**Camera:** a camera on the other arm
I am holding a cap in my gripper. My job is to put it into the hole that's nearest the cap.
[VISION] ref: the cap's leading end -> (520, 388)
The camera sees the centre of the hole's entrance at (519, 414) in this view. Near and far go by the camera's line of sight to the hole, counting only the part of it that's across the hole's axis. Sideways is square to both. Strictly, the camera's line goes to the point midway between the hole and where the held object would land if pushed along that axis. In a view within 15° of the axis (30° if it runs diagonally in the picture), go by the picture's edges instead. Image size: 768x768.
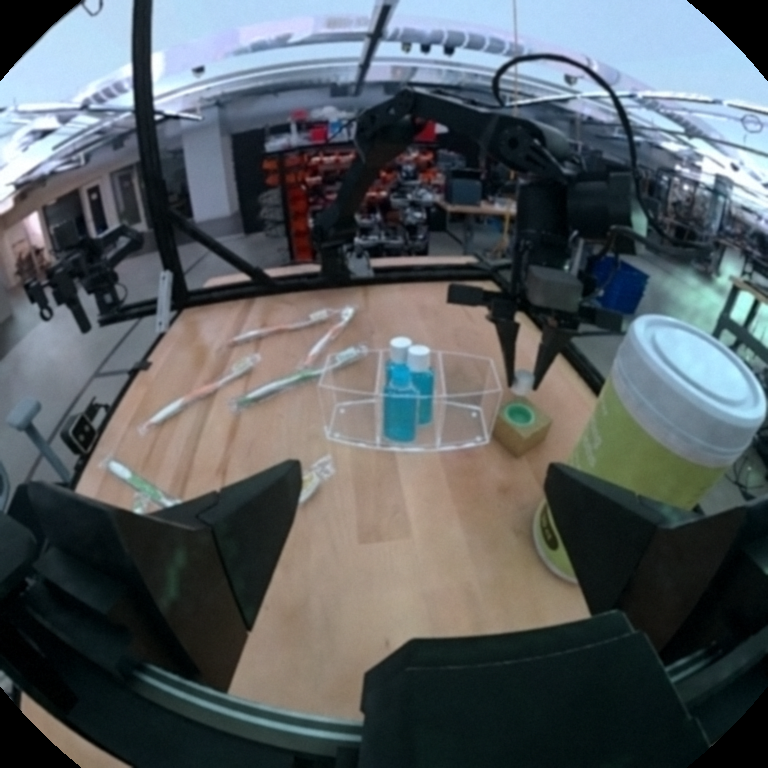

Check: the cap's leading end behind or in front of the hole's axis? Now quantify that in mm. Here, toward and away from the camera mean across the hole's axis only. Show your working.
Lower end at (520, 388), hole at (519, 414)
Gap along the axis ≈ 27.5 mm
Pushed straight in, it lands at (514, 407)
Its miss has a component of 5.0 px away from the viewer
Scale that way ≈ 0.59 px/mm
Offset = 5.0 / 0.59 = 8.5 mm
Answer: Behind, 8.5 mm
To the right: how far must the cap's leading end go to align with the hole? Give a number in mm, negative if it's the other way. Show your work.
Lower end at (520, 388), hole at (519, 414)
Gap along the axis ≈ 27.5 mm
Pushed straight in, it lands at (514, 407)
Its miss has a component of 6.8 px to the left
Scale that way ≈ 0.88 px/mm
Offset = 6.8 / 0.88 = 7.7 mm
Answer: 7.7
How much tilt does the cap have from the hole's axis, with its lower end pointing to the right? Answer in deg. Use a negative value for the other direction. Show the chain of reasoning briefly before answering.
Lower end at (520, 388)
10 mm back along its center line: (522, 381)
If it were straight, that would be at (522, 381)
The difference has a component of 0.0 px to the right
At about 0.93 px/mm, that's 0.0 / 0.93 = 0.0 mm
Its tail end leans asin(0.0 / 10) = 0° that way
Answer: 0
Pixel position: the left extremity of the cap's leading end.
(510, 385)
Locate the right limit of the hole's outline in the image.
(531, 418)
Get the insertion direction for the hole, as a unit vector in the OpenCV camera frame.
[0.02, 0.78, 0.63]
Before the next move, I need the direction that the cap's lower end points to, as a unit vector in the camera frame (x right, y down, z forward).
[0.01, 0.77, 0.63]
